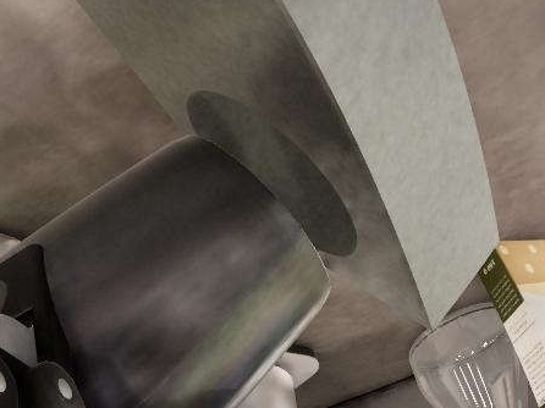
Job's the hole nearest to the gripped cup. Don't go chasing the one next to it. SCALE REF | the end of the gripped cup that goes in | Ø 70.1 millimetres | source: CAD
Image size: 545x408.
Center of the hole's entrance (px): [268, 177]
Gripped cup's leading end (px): [255, 216]
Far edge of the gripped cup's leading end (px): [240, 229]
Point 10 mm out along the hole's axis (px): [248, 198]
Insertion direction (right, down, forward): [0.69, -0.72, 0.04]
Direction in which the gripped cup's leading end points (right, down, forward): [0.74, -0.67, 0.02]

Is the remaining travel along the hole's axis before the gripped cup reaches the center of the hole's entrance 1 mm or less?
No
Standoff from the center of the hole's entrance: 18.0 mm
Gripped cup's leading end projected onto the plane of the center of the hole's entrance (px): [297, 173]
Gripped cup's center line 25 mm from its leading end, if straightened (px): [193, 281]

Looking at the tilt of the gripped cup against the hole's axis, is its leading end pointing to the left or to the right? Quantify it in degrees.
4.2° right

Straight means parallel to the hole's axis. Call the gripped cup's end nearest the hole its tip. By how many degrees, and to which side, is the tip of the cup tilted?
4.2° to the right

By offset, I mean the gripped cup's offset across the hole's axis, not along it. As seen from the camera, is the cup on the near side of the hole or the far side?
near

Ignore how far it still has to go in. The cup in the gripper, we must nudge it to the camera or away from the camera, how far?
Away from the camera, 22.2 mm.

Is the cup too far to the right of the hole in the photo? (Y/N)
Y

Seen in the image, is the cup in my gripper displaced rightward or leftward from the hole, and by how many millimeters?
Rightward, 5.5 mm
